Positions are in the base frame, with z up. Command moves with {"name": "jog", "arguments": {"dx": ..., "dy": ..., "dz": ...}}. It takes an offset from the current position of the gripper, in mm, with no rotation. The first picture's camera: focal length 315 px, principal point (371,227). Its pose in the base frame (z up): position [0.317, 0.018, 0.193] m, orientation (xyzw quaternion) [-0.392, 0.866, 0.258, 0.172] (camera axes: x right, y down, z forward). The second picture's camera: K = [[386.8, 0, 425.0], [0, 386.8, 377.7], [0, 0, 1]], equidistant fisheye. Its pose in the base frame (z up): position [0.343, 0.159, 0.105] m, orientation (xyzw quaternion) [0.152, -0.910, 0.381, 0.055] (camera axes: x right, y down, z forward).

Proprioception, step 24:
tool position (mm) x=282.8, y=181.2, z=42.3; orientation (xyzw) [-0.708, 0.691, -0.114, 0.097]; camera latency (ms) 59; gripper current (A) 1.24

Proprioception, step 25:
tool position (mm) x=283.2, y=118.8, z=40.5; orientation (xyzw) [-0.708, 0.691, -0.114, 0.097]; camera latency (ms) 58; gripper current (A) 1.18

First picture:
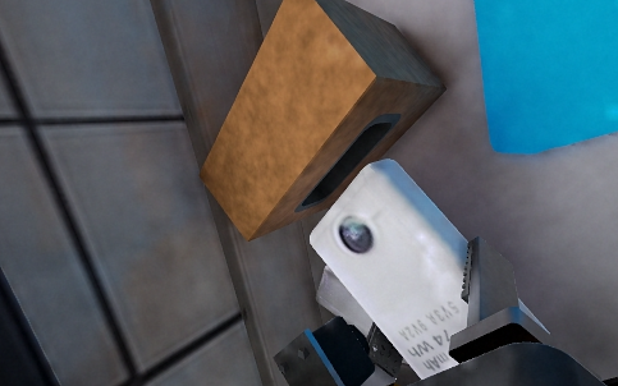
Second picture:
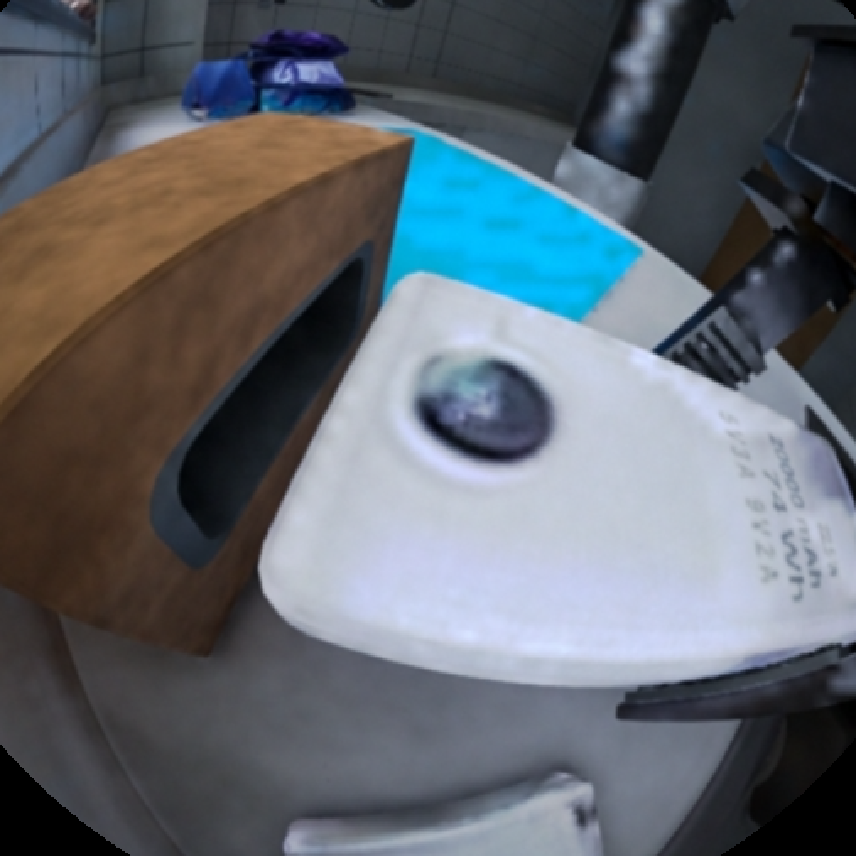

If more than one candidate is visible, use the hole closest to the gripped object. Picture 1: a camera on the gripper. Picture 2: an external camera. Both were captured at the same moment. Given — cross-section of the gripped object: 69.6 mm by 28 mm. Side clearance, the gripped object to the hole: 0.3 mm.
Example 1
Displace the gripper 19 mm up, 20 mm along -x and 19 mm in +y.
{"name": "jog", "arguments": {"dx": -20.0, "dy": 19.0, "dz": 19.0}}
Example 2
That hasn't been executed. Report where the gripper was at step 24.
x=282.8, y=181.2, z=42.3
